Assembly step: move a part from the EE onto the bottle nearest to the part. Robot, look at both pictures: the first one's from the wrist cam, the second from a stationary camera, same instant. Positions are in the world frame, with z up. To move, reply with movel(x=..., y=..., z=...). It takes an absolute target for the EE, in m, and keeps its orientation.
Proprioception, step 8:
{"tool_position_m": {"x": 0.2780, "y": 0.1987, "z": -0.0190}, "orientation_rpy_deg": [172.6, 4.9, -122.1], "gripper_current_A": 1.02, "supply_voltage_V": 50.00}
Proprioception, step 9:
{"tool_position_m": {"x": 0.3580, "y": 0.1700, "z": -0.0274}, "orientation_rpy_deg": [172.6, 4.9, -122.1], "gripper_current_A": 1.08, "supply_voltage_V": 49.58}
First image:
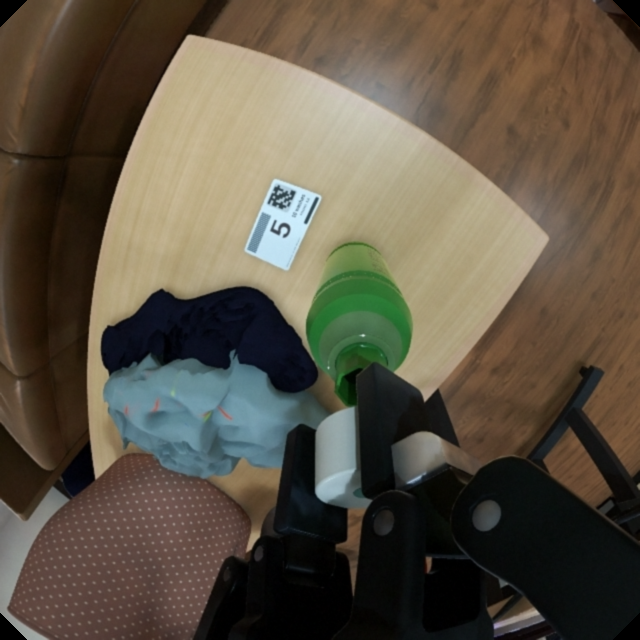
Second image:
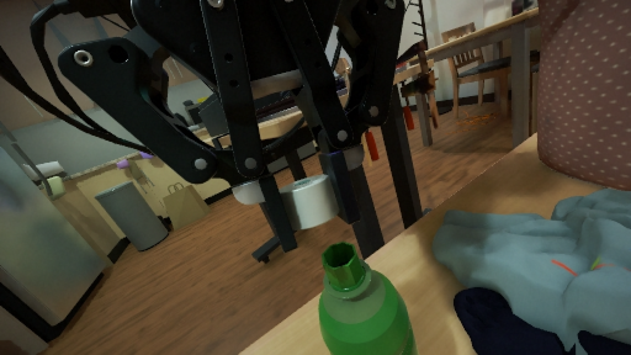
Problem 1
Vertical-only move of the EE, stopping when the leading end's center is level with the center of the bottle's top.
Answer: movel(x=0.3580, y=0.1700, z=-0.0642)
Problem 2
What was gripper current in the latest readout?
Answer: 1.08 A
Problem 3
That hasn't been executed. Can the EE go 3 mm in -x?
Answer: movel(x=0.3550, y=0.1700, z=-0.0274)
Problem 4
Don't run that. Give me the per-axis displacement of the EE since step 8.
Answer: {"x": 0.0800, "y": -0.0287, "z": -0.0084}
